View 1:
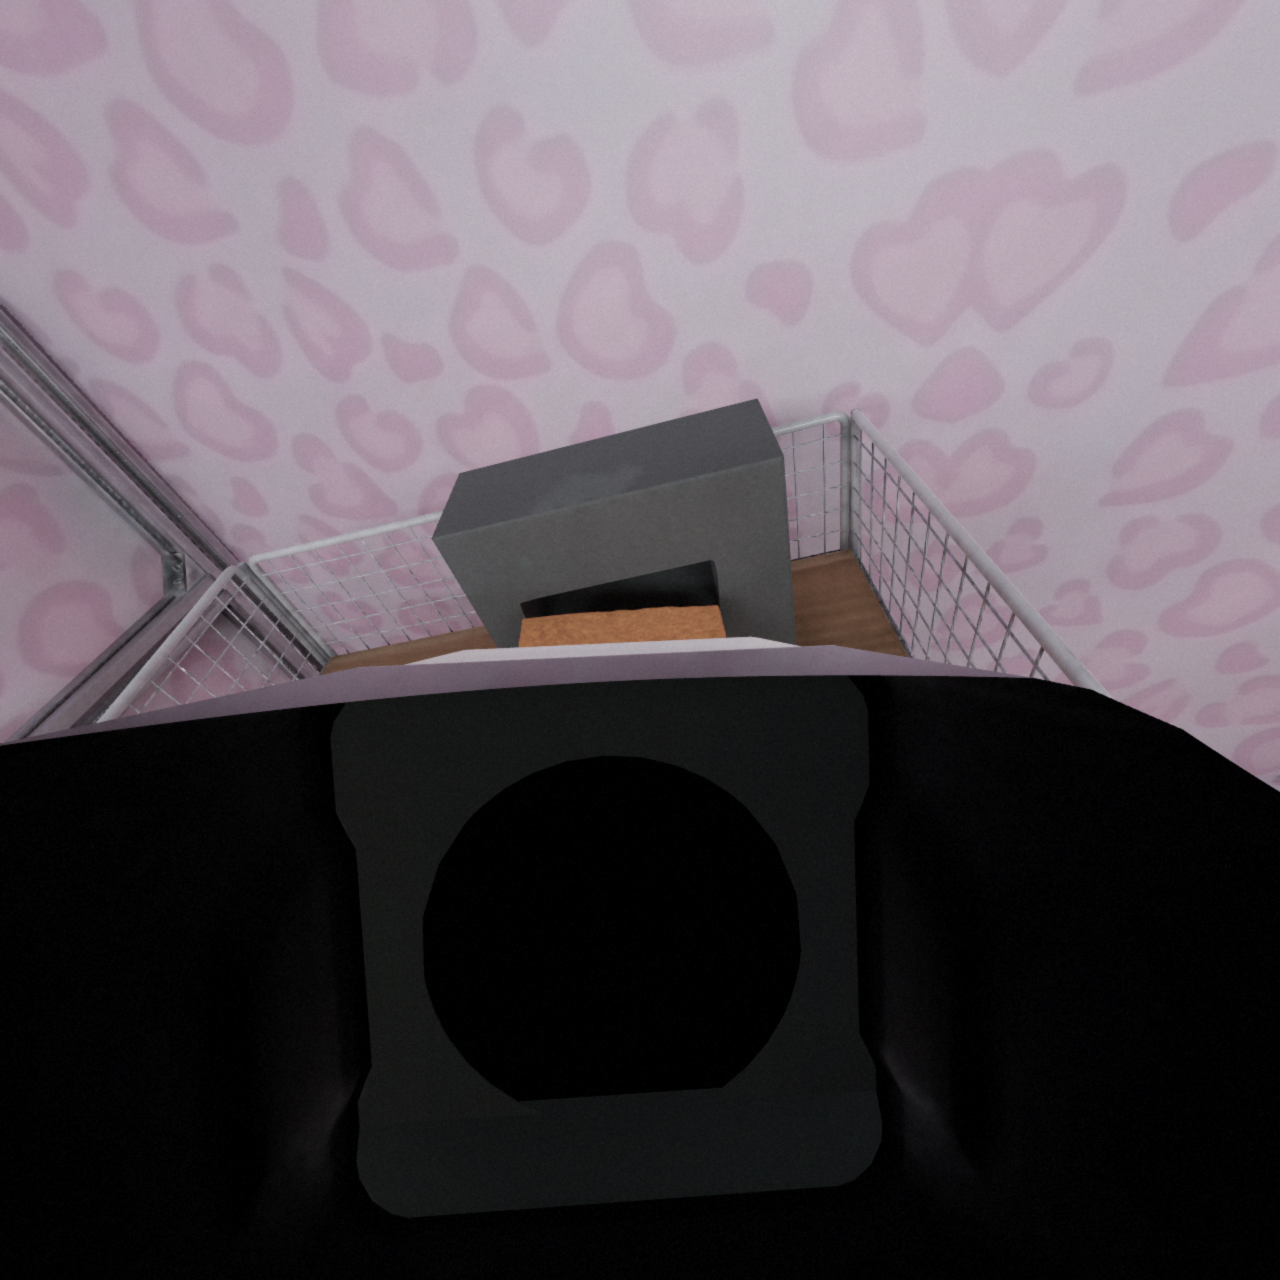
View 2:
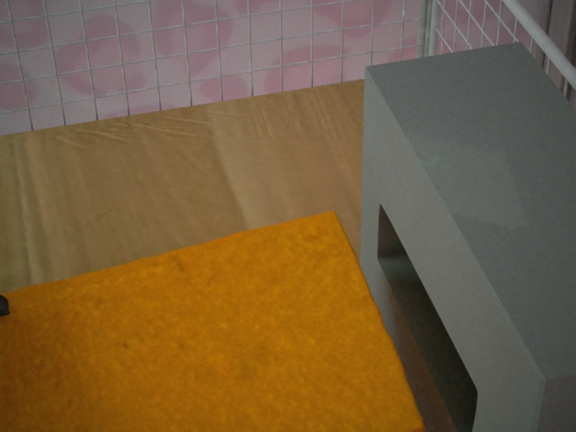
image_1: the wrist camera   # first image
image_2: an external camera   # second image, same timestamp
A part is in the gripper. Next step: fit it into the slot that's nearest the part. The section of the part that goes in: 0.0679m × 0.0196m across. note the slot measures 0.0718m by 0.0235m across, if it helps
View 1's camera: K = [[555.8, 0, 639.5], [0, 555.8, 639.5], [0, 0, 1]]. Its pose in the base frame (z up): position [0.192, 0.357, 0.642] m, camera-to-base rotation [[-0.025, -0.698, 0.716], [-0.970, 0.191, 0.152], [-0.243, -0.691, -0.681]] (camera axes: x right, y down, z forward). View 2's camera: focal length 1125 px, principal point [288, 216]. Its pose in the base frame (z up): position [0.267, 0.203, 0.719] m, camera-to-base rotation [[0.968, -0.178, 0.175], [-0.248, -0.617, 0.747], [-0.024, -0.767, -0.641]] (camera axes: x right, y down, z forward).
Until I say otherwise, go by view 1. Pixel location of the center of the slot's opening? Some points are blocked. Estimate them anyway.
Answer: [621, 605]
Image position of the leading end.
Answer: [621, 624]
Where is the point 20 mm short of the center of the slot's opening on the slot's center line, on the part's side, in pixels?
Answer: [622, 644]
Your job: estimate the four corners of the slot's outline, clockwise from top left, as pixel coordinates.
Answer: [516, 601], [714, 559], [723, 609], [540, 645]
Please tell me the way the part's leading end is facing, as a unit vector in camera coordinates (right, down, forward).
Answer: [-0.05, -0.75, 0.66]
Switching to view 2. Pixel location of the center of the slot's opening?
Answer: [421, 319]
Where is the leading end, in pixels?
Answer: [382, 326]
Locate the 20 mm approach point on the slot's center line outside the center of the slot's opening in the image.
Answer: [346, 335]
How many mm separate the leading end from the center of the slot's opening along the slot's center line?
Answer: 10.4 mm
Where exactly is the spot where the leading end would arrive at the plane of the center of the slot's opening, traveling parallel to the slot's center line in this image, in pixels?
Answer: [421, 318]
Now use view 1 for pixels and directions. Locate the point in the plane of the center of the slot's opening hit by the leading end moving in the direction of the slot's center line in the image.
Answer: [621, 605]
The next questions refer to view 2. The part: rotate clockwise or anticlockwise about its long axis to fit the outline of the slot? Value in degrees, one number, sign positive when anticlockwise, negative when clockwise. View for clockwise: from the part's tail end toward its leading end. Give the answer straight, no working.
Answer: 12
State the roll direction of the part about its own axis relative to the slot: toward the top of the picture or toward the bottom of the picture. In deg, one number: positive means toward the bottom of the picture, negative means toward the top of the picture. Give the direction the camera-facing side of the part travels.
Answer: 12
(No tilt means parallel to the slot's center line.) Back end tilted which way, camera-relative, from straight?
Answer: Away from the camera.
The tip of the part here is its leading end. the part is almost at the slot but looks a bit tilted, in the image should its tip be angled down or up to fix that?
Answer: its tip should be angled down.
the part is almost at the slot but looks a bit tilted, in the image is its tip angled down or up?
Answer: its tip is angled up.
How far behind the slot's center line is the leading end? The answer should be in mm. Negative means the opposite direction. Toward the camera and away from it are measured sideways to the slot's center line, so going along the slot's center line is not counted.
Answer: 0.0
